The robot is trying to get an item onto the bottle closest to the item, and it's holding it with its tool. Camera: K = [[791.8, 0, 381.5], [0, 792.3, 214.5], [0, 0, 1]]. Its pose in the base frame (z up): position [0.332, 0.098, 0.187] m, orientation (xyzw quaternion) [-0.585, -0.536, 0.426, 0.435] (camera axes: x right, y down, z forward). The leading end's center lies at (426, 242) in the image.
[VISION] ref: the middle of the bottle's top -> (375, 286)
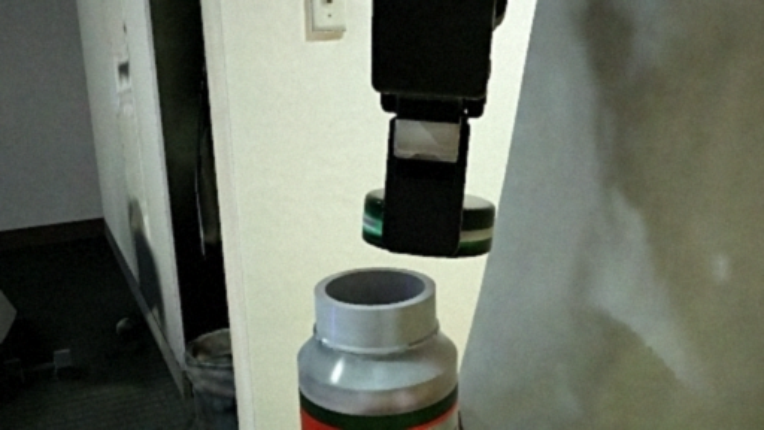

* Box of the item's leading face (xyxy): [361, 228, 491, 258]
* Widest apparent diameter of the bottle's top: 123 px
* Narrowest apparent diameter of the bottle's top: 42 px
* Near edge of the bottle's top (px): (373, 309)
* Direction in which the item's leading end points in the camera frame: [-0.08, 0.98, 0.18]
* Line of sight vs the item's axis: 78°
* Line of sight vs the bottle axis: 70°
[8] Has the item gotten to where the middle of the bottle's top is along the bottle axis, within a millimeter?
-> No
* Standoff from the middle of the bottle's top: 1.35 cm
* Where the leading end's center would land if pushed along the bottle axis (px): (427, 284)
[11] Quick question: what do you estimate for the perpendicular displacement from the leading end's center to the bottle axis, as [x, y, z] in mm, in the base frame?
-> [0.0, -16.1, 0.0]
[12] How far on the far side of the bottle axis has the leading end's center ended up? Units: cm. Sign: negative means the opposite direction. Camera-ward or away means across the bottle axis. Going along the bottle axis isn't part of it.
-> +0.12
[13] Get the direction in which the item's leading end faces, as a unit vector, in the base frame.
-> [0.07, -0.12, -0.99]
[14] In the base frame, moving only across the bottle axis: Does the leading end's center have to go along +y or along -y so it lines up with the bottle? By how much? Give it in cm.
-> -y, 1.61 cm
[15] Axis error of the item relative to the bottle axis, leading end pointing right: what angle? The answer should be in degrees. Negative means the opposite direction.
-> -6
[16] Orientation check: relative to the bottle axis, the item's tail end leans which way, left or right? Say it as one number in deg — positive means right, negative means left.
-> +6
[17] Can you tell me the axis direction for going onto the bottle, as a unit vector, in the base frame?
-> [0.00, 0.00, -1.00]
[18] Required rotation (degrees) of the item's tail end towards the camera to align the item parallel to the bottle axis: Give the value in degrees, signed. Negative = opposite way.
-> +5
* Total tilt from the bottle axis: 8°
